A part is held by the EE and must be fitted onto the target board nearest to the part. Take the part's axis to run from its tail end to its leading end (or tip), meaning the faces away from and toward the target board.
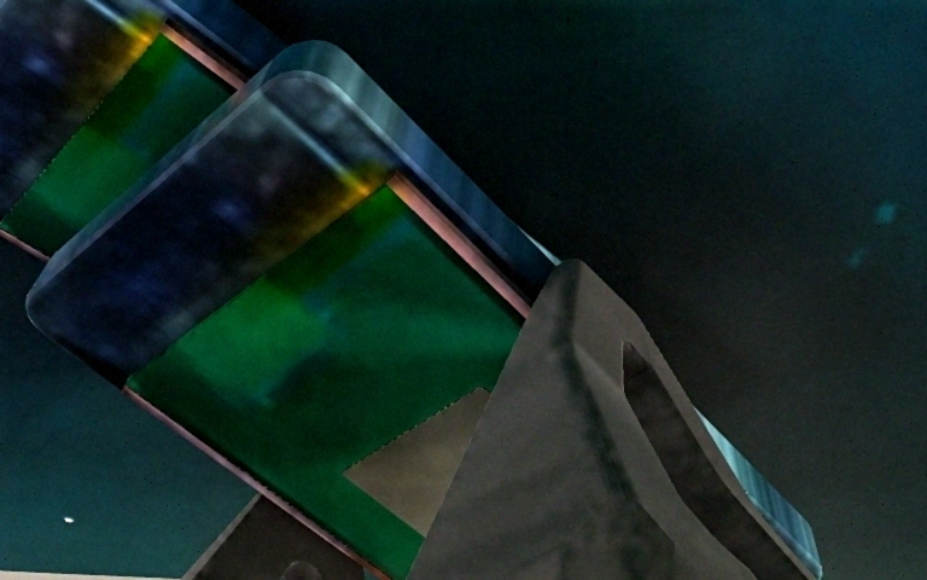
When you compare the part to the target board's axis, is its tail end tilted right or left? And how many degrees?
0 degrees
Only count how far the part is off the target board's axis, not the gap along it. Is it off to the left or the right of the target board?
right
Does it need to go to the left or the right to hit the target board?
left
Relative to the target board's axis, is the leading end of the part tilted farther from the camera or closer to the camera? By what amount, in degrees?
farther, 8 degrees
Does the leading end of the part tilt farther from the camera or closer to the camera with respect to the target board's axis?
farther
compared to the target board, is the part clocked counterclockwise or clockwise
clockwise
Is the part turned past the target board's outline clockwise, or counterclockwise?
clockwise
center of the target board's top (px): (309, 294)
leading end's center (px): (460, 398)
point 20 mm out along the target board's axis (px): (281, 394)
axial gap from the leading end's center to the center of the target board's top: 15 mm
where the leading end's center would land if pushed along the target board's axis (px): (469, 324)
